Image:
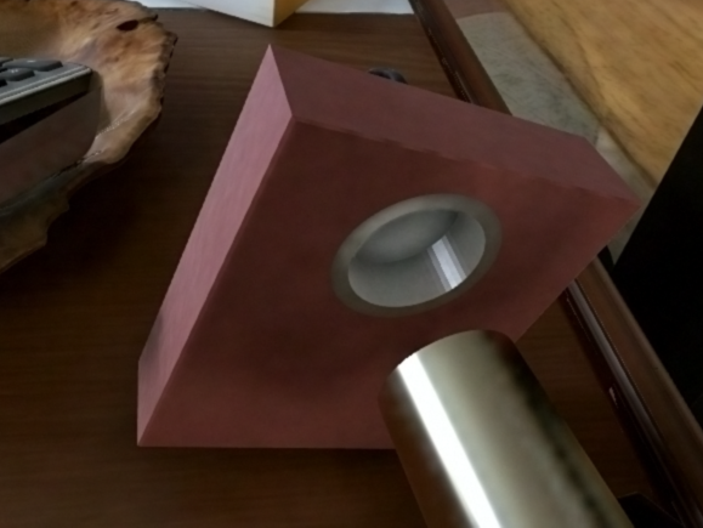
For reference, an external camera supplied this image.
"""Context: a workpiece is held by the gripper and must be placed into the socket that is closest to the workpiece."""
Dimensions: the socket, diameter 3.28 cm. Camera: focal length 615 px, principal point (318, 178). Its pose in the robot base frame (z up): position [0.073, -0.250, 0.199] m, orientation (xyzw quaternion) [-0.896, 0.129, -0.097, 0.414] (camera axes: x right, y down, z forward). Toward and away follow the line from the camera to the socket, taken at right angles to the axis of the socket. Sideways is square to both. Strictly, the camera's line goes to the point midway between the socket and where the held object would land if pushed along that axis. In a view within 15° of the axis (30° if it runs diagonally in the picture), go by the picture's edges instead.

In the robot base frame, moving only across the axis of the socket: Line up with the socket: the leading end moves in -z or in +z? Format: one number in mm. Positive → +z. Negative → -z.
10.1
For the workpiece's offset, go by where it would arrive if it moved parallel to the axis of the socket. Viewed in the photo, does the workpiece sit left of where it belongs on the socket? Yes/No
Yes
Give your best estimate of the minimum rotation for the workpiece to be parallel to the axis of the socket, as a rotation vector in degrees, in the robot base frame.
[2, 0, -5]
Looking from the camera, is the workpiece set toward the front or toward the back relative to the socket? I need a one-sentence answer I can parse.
It is set toward the back.
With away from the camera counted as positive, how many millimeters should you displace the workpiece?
-9.3 mm
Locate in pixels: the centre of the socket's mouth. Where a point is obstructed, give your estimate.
(417, 260)
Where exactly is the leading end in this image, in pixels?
(447, 379)
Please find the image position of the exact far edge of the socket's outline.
(432, 298)
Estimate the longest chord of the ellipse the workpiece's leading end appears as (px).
150
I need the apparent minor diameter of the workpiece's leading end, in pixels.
72
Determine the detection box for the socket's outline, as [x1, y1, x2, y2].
[348, 208, 485, 306]
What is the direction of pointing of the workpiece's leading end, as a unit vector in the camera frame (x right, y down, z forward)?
[-0.29, -0.60, 0.74]
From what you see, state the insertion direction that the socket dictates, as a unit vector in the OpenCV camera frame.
[-0.21, -0.64, 0.74]
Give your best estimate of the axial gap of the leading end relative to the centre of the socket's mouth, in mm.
24.6
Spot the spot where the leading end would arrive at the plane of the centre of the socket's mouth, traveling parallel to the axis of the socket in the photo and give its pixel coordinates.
(410, 289)
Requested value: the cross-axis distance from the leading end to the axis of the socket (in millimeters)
10.1
